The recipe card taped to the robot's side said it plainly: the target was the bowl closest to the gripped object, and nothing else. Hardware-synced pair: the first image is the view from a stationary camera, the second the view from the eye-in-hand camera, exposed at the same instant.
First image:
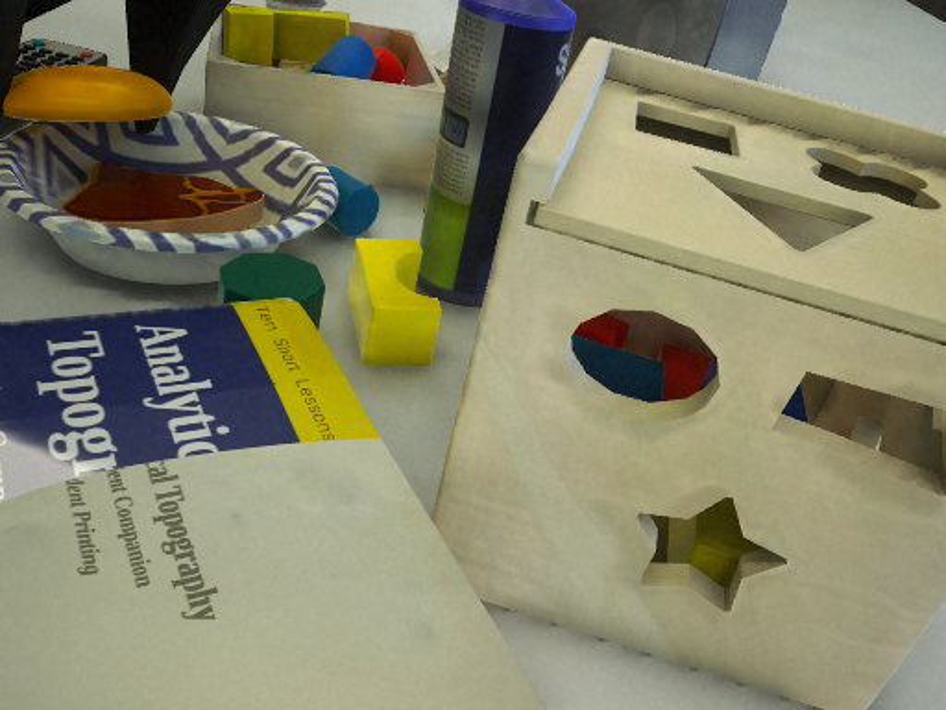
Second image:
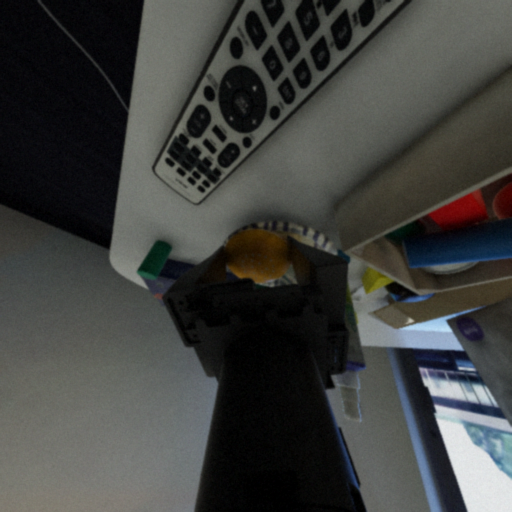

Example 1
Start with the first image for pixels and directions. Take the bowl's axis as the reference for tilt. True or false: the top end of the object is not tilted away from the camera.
False
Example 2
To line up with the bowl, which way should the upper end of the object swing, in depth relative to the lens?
Toward the lens
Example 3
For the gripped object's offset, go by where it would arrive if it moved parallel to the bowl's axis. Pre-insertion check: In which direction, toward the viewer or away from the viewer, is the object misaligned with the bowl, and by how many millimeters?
Away from the viewer, 24.3 mm
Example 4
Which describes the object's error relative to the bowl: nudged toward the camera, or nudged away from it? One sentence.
It's nudged away from the camera.
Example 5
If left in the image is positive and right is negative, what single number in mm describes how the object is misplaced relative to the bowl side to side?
+35.8 mm
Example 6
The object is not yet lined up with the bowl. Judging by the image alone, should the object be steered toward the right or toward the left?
Toward the right
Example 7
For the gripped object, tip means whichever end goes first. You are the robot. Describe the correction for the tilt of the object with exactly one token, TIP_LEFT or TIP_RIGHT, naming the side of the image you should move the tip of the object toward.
TIP_LEFT
